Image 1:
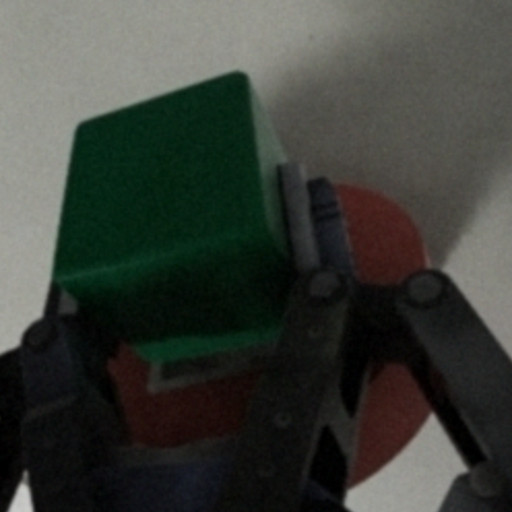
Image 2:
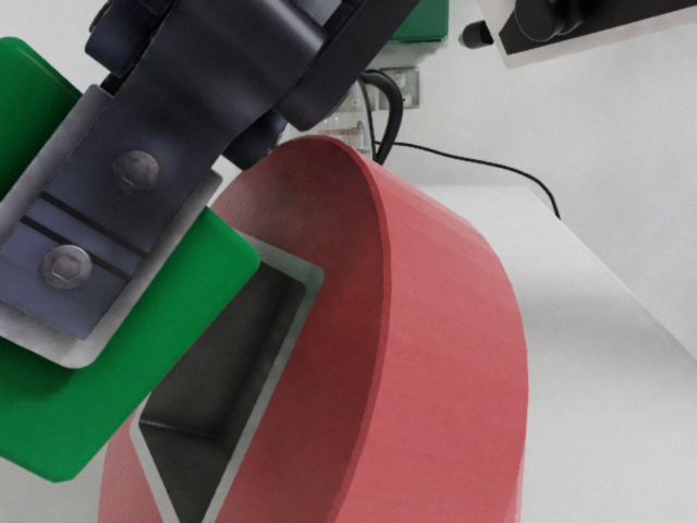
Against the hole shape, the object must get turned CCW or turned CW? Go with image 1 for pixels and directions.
CCW
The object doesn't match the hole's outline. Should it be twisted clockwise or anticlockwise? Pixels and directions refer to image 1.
anticlockwise
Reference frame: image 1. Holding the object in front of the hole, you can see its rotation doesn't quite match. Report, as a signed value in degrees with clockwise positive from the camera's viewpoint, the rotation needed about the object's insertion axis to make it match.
-2 degrees
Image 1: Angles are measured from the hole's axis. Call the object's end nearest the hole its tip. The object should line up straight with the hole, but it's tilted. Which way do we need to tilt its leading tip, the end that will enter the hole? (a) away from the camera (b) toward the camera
b
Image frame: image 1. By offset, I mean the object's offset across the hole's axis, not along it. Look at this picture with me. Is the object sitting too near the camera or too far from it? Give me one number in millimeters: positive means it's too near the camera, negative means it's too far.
+3.8 mm
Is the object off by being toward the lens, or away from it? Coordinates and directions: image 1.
Toward the lens, 3.8 mm.
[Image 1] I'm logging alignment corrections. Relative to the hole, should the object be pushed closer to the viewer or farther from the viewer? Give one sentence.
It should be pushed farther from the viewer.
